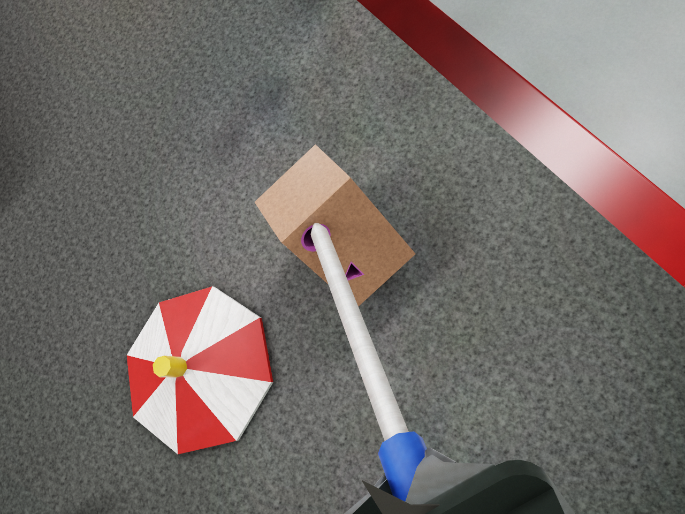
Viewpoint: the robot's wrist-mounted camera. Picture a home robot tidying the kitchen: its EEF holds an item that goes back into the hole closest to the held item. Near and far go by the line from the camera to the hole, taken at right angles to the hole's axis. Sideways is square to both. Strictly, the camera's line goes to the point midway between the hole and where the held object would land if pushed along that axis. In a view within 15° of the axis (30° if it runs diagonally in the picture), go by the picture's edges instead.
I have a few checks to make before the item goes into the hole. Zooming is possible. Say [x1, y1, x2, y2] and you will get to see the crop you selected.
[260, 180, 360, 280]
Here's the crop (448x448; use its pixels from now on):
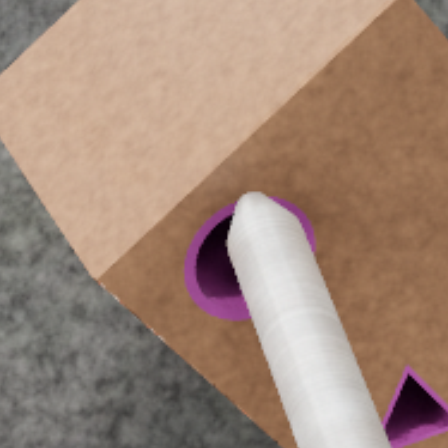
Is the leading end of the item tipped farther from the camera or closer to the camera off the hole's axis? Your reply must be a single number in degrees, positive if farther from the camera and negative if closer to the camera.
-1
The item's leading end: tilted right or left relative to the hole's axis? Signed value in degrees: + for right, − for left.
+11
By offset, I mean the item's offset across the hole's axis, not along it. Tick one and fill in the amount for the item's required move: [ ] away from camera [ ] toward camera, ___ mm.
Away from camera, 7.7 mm
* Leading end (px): (251,204)
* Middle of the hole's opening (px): (250,258)
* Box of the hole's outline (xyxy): [195, 206, 304, 310]
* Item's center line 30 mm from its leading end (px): (312,363)
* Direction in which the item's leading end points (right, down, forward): [-0.25, -0.61, 0.75]
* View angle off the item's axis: 38 degrees
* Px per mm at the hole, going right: 8.3
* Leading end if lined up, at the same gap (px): (256,267)
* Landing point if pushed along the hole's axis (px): (245,196)
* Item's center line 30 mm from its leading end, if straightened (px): (354,332)
